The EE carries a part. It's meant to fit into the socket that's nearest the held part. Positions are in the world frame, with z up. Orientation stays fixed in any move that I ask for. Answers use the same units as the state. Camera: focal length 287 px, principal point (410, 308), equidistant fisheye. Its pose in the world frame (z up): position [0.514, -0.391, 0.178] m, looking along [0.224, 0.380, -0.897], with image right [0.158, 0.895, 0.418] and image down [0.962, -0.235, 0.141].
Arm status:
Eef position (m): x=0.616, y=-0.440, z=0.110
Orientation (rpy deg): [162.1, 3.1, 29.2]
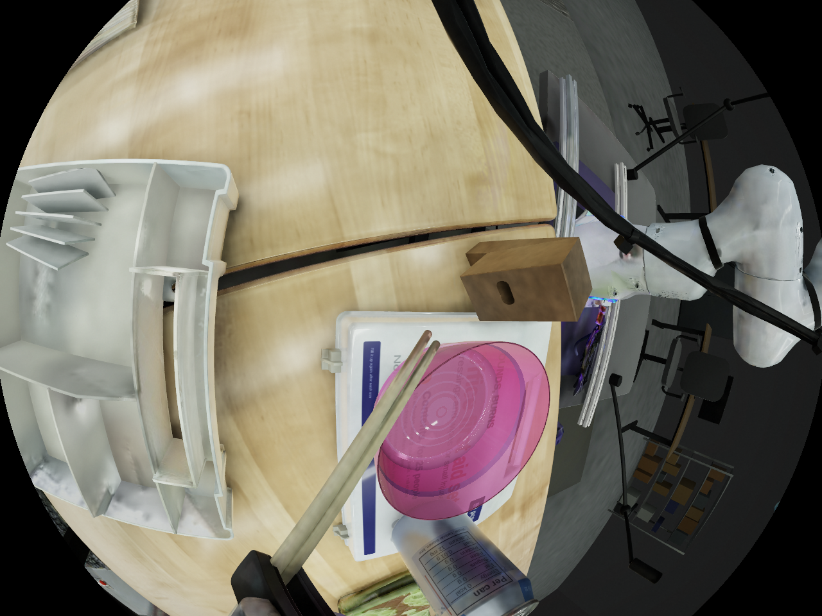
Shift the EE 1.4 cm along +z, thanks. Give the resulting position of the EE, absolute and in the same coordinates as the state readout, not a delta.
x=0.616, y=-0.440, z=0.124
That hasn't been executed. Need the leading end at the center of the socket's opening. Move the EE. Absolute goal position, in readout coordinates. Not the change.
x=0.608, y=-0.388, z=0.102
